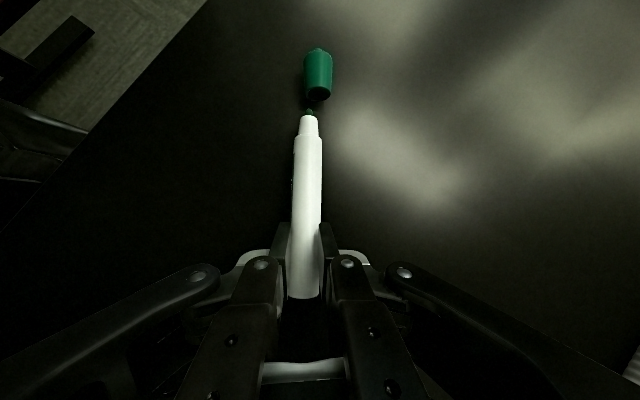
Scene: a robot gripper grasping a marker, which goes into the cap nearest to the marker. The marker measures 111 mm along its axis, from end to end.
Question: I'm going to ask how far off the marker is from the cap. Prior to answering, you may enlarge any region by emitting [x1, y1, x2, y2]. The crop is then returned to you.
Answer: [240, 50, 360, 170]
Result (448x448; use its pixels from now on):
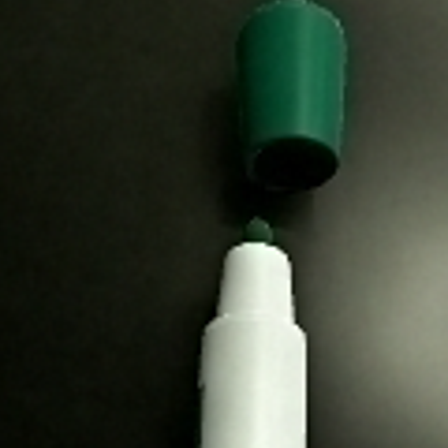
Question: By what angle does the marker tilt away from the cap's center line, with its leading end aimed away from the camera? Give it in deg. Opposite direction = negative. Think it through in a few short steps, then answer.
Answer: If it were straight, the marker would be seen about 61° from end-on
It's seen about 55° from end-on
Its back end leans 61 - 55 = 6° toward the camera, so its leading end points away from the camera
=> +6
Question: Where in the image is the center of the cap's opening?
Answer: (290, 167)
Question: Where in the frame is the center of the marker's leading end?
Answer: (258, 224)
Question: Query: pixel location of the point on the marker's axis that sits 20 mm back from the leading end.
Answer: (254, 332)
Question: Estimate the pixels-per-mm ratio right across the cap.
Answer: 5.8
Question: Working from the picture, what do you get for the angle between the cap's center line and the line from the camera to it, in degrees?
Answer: 58
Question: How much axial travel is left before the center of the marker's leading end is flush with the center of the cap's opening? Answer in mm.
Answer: 10.3 mm
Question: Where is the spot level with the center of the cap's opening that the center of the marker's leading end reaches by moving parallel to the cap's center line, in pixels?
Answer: (259, 166)
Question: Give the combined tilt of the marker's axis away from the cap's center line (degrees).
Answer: 6
